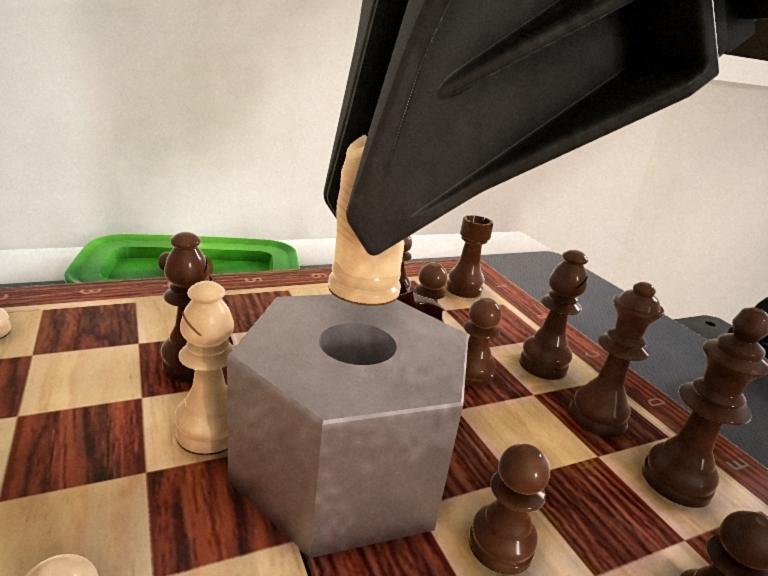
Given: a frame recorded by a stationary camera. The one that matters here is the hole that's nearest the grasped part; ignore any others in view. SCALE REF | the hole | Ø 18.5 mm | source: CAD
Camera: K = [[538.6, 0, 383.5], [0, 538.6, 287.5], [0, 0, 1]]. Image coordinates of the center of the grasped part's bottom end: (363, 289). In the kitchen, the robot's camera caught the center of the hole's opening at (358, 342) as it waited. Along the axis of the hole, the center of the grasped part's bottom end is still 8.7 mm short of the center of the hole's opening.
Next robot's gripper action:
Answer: Shift the grasped part 11.2 mm towards the camera. Then guide it straight in.
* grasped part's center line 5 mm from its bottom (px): (366, 271)
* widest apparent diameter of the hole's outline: 78 px
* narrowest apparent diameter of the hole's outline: 41 px
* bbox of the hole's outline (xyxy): [318, 323, 396, 365]
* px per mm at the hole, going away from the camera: 2.2
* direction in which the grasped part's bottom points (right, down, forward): [-0.13, 0.91, 0.40]
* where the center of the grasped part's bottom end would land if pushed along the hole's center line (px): (360, 319)
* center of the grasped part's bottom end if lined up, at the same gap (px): (361, 310)
